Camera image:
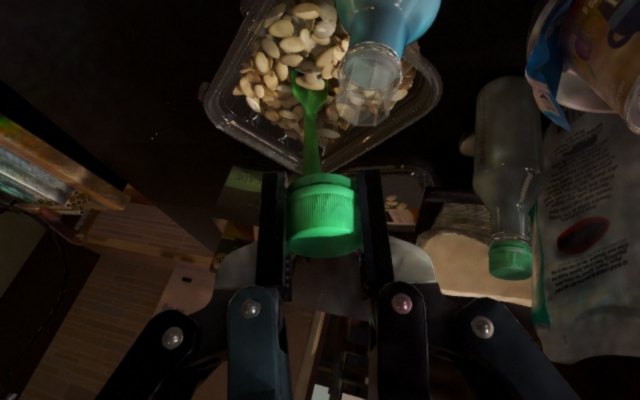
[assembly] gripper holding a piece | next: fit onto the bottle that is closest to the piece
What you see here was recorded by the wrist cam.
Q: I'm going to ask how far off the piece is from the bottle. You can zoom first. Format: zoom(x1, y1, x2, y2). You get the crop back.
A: zoom(210, 30, 440, 260)
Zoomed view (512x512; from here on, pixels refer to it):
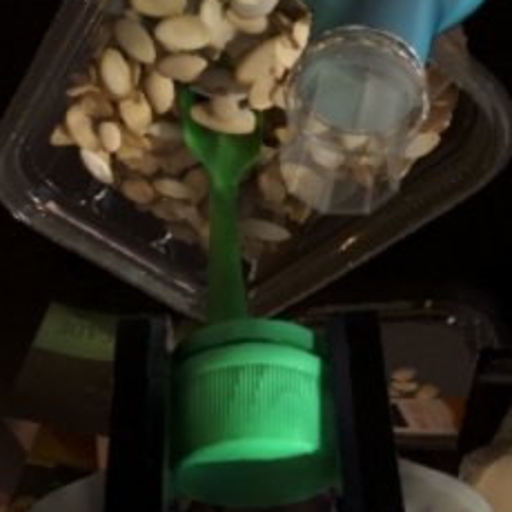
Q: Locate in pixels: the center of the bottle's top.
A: [338, 175]
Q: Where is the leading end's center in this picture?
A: [250, 363]
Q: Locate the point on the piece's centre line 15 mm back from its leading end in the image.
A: [253, 453]
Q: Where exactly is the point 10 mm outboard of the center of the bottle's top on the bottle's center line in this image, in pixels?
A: [327, 220]
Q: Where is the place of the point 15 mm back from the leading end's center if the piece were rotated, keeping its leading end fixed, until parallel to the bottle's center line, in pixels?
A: [226, 452]
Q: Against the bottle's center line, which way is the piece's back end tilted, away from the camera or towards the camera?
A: towards
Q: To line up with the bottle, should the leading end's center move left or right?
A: right
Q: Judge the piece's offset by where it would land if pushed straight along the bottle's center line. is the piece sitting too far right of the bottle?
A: no
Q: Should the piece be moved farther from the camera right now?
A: No
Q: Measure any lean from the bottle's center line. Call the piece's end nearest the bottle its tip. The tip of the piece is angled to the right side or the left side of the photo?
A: It is angled to the left side.
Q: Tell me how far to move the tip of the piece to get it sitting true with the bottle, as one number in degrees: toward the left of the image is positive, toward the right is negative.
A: -15°
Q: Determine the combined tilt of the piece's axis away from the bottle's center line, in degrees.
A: 15°
